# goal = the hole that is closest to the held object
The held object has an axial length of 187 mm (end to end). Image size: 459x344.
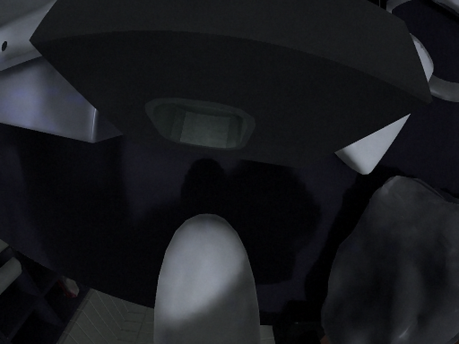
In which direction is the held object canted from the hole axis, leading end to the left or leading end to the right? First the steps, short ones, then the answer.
Leading end at [206, 214]
50 mm back along its center line: [207, 334]
If it were straight, that would be at [192, 333]
The difference has a component of 15.7 px to the right
At about 2.5 px/mm, that's 15.7 / 2.5 = 6.3 mm
Its back end leans asin(6.3 / 50) = 7° that way, so its leading end points to the left
Final answer: Left
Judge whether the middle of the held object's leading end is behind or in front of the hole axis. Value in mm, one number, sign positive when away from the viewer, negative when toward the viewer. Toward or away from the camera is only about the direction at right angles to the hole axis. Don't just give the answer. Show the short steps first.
Leading end at [206, 214], hole at [200, 130]
Gap along the axis ≈ 28.3 mm
Pushed straight in, it lands at [217, 140]
Its miss has a component of 7.4 px away from the viewer
Scale that way ≈ 0.88 px/mm
Offset = 7.4 / 0.88 = 8.4 mm
Final answer: 8.4
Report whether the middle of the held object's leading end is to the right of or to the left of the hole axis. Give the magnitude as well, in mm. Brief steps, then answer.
Leading end at [206, 214], hole at [200, 130]
Gap along the axis ≈ 28.3 mm
Pushed straight in, it lands at [217, 140]
Its miss has a component of 18.7 px to the right
Scale that way ≈ 2.73 px/mm
Offset = 18.7 / 2.73 = 6.8 mm
Final answer: Right, 6.8 mm
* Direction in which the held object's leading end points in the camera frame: [0.01, -0.99, 0.16]
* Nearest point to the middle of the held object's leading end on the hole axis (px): [187, 212]
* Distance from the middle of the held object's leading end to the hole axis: 10.8 mm
